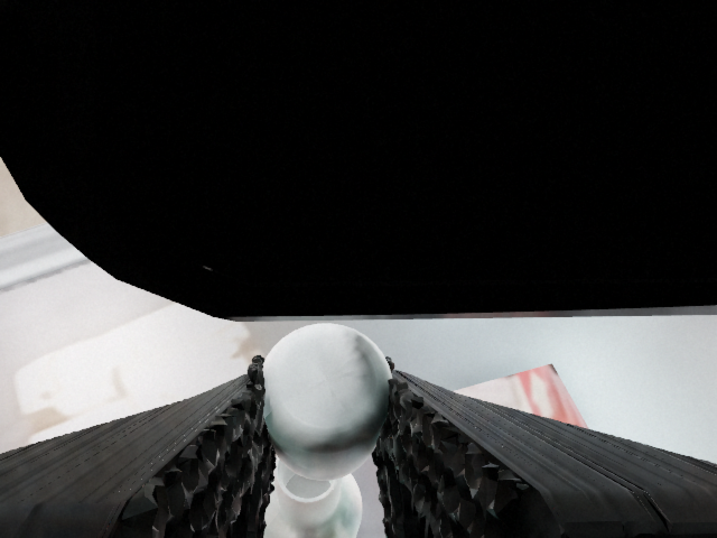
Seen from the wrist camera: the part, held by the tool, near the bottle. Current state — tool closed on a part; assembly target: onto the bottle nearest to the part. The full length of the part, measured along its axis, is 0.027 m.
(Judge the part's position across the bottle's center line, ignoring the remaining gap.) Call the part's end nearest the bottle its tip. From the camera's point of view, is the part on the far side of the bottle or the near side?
The near side
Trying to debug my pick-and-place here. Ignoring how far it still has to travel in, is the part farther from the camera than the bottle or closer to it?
Closer
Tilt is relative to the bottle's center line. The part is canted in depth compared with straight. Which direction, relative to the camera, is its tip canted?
Away from the camera
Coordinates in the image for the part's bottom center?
[324, 422]
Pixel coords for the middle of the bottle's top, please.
[308, 469]
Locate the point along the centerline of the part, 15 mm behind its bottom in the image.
[325, 400]
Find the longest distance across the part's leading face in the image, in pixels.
112
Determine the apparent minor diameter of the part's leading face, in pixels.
110
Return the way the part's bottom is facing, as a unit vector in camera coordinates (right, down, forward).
[-0.07, 0.50, 0.86]
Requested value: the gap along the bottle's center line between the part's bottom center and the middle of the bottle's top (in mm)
39.1
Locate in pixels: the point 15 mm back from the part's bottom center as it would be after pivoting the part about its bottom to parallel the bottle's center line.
[326, 392]
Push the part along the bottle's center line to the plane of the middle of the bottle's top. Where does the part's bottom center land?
[320, 477]
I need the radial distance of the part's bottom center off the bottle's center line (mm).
3.9
